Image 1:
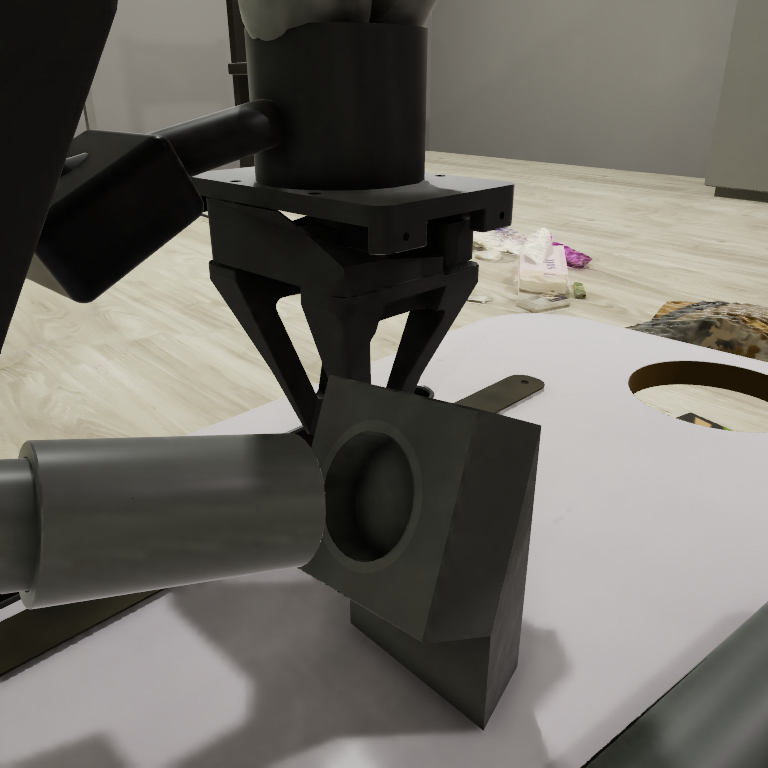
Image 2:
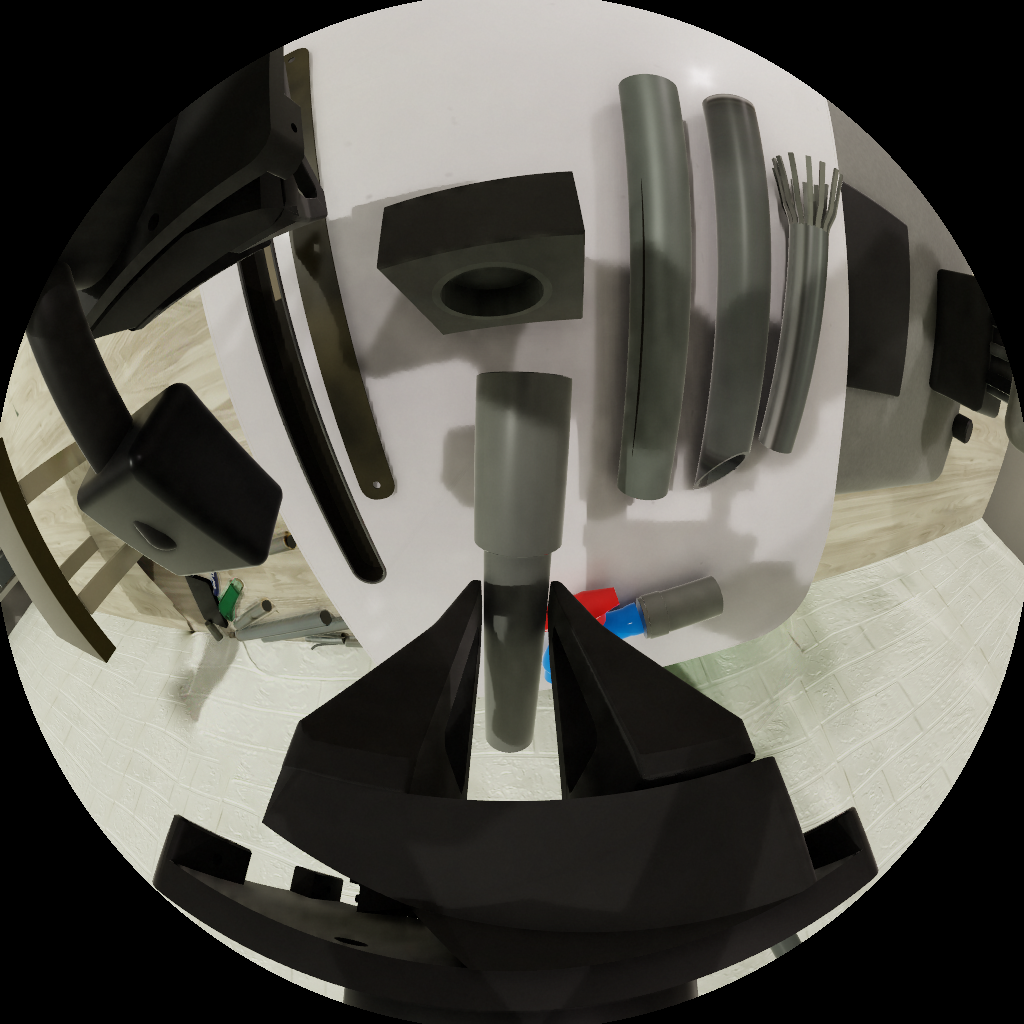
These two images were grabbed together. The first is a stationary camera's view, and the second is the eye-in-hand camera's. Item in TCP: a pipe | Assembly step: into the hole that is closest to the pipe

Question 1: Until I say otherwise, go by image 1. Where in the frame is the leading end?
(292, 499)
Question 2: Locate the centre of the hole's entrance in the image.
(365, 494)
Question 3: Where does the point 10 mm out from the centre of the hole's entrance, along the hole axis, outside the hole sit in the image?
(333, 491)
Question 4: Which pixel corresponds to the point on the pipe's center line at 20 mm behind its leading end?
(195, 508)
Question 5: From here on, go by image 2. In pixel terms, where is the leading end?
(524, 376)
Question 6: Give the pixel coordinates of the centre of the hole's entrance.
(492, 294)
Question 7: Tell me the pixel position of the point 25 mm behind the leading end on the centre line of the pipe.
(521, 464)
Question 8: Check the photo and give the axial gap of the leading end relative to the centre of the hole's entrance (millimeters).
27
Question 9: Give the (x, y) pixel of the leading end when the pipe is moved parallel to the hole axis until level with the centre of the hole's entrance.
(518, 292)
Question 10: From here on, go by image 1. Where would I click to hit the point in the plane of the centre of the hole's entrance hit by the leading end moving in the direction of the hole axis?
(387, 507)
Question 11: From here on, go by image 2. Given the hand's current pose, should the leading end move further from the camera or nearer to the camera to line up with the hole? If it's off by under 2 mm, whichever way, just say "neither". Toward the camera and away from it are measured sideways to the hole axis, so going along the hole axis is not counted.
neither
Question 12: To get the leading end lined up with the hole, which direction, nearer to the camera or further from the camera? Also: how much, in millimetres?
0 mm
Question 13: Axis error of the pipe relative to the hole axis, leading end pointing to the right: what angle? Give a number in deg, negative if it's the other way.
5.1
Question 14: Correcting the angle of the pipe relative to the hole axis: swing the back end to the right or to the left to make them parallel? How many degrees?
5.1° right
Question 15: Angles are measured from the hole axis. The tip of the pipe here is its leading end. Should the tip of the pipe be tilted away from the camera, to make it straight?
Yes
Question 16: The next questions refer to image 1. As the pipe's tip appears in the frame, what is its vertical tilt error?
Tip tilted up
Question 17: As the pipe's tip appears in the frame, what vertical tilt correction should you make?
Tip tilted down
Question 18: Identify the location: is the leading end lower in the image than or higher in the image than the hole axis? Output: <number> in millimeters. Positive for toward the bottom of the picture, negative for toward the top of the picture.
2
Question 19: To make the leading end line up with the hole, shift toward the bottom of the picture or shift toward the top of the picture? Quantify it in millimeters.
2 mm up
